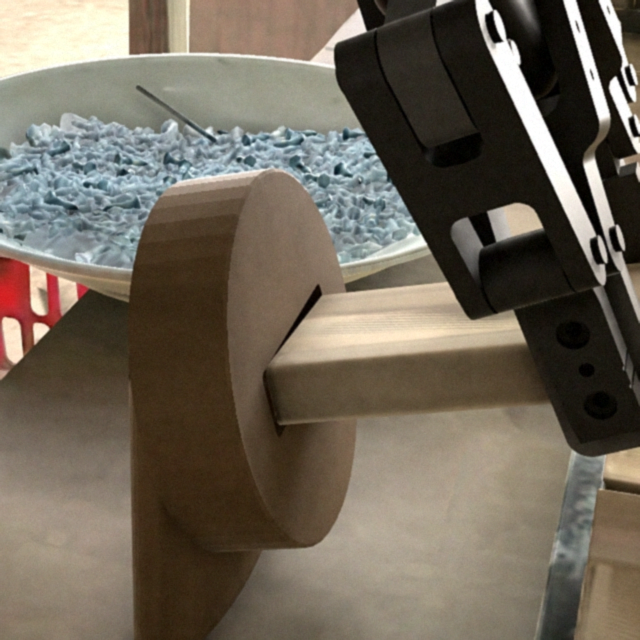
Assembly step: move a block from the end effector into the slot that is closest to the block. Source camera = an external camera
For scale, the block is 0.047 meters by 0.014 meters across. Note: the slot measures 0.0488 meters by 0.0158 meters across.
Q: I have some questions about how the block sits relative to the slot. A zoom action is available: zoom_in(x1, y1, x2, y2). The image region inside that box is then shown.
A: zoom_in(210, 200, 560, 550)
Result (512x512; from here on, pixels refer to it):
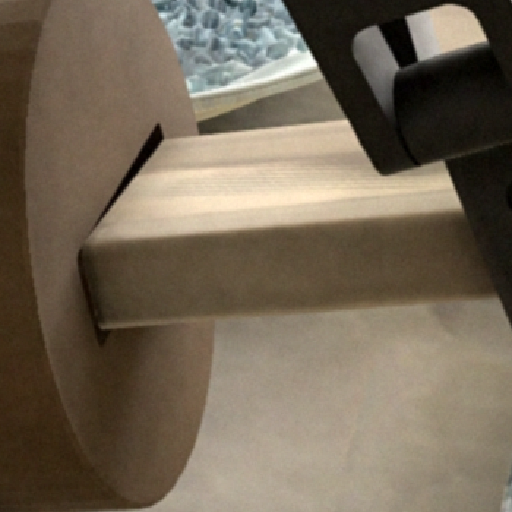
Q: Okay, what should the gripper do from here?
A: Roll the block 5 degrees counterclockwise, as seen from its rear end. Then guide it straight in.
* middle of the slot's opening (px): [131, 229]
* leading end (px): [133, 229]
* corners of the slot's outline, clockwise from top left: [159, 119], [180, 204], [99, 351], [74, 257]
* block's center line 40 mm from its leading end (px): [383, 206]
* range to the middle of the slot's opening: 33.3 cm
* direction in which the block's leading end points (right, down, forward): [-0.94, 0.10, 0.32]
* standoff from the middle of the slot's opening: 0.2 mm
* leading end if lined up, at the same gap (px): [132, 228]
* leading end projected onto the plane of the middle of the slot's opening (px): [132, 229]
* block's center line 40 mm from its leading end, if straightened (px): [383, 206]
